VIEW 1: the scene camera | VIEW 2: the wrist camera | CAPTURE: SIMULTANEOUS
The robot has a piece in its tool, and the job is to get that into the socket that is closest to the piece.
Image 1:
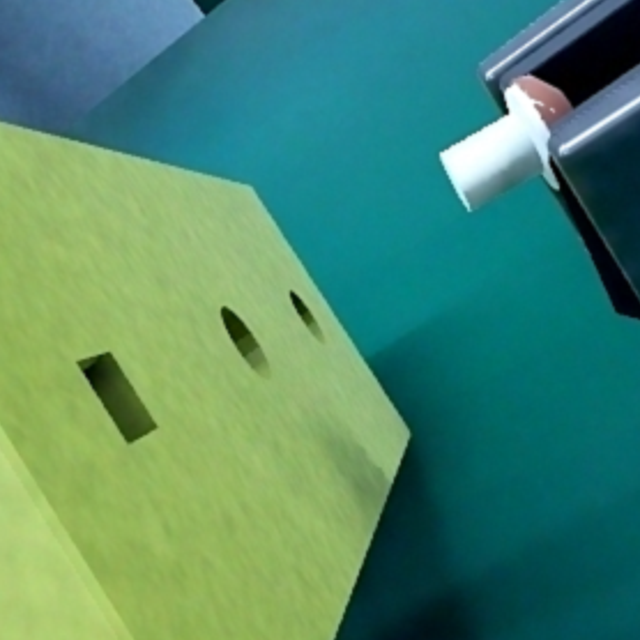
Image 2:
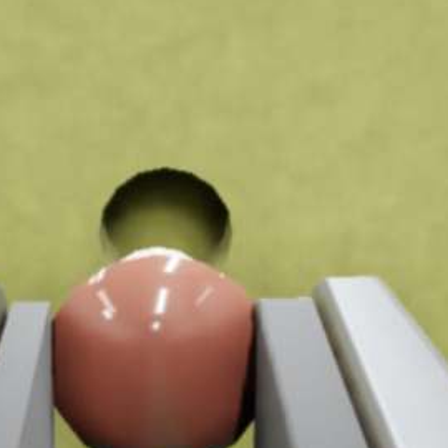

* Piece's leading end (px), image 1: (454, 183)
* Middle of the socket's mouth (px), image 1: (246, 343)
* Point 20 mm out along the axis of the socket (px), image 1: (398, 243)
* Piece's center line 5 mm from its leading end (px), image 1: (501, 157)
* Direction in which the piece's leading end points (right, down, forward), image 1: [-0.84, 0.45, 0.31]
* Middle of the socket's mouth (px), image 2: (165, 234)
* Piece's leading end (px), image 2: (158, 301)
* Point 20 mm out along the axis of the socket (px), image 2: (166, 307)
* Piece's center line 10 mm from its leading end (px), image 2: (159, 370)
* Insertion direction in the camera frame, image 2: [-0.03, -0.36, 0.93]
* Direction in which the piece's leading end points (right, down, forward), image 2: [-0.04, -0.45, 0.89]
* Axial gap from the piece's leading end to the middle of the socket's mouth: 28 mm
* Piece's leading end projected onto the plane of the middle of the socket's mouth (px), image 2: (158, 199)
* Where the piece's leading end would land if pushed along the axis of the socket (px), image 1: (233, 330)

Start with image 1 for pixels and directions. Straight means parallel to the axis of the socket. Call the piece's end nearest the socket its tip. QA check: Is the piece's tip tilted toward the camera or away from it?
The tip is tilted 3° toward the camera.

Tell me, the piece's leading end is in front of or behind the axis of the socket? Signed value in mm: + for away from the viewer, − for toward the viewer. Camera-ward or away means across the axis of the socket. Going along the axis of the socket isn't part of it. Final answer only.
-2

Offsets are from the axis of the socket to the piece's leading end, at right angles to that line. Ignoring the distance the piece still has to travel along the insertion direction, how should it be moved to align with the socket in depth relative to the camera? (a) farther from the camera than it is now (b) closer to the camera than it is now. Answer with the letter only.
a

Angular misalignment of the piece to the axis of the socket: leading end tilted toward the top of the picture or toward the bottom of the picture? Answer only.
Up
